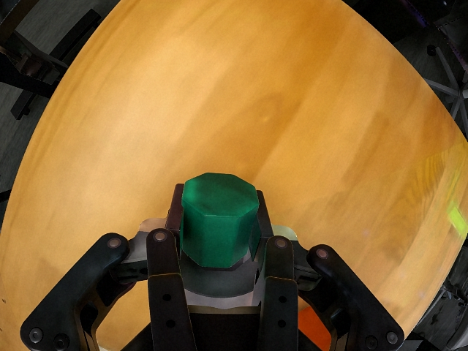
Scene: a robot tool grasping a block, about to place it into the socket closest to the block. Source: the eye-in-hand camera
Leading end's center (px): (214, 243)
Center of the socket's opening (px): (218, 246)
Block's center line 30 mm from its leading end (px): (219, 203)
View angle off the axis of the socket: 43°
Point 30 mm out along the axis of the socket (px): (222, 207)
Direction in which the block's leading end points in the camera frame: [-0.13, 0.85, 0.50]
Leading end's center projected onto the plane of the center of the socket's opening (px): (214, 247)
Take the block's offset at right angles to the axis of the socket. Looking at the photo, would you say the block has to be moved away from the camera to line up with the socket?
Yes
